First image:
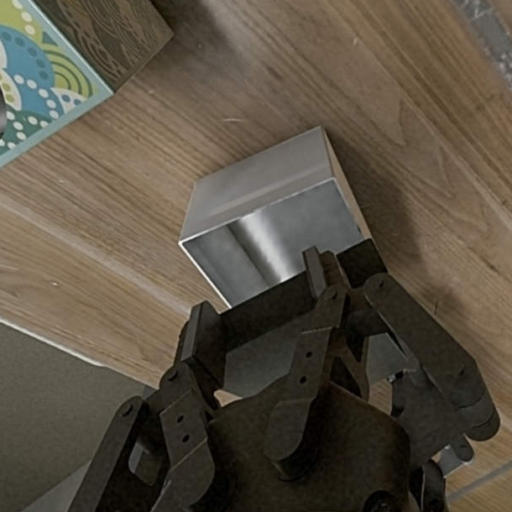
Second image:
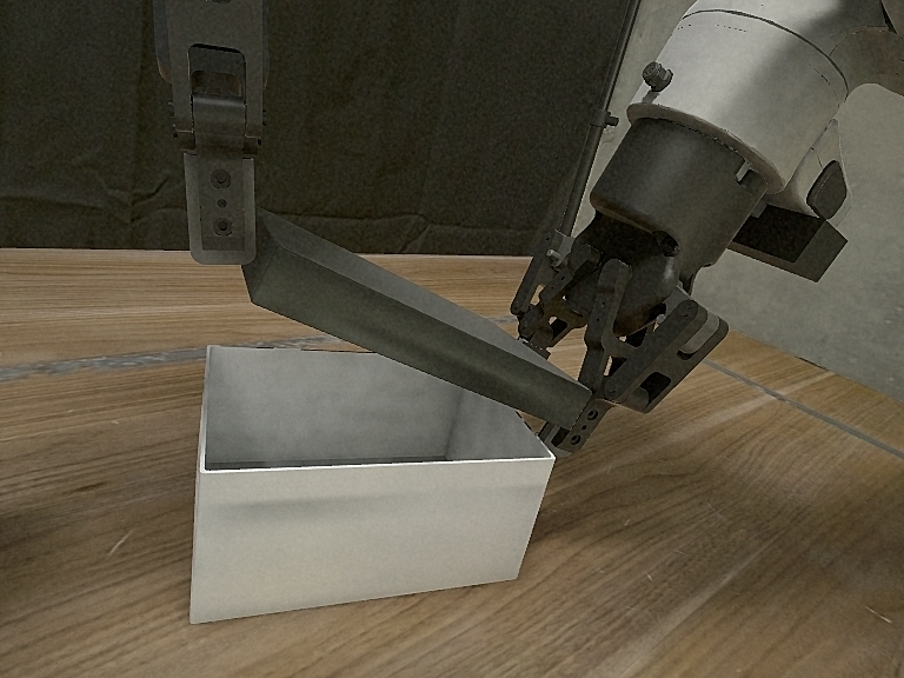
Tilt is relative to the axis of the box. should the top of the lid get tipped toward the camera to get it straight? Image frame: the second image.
yes

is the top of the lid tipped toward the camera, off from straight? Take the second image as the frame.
no

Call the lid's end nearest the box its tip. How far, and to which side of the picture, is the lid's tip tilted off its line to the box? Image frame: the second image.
16.2° to the left

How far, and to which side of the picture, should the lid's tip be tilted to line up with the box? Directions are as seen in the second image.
16.2° to the right

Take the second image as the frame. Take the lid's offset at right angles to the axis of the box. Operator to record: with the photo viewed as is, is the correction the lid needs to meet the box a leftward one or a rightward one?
Leftward

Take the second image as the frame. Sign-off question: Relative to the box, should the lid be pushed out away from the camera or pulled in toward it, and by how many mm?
In toward the camera, 8 mm

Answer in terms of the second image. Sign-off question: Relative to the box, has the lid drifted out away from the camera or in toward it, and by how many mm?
Out away from the camera, 8 mm
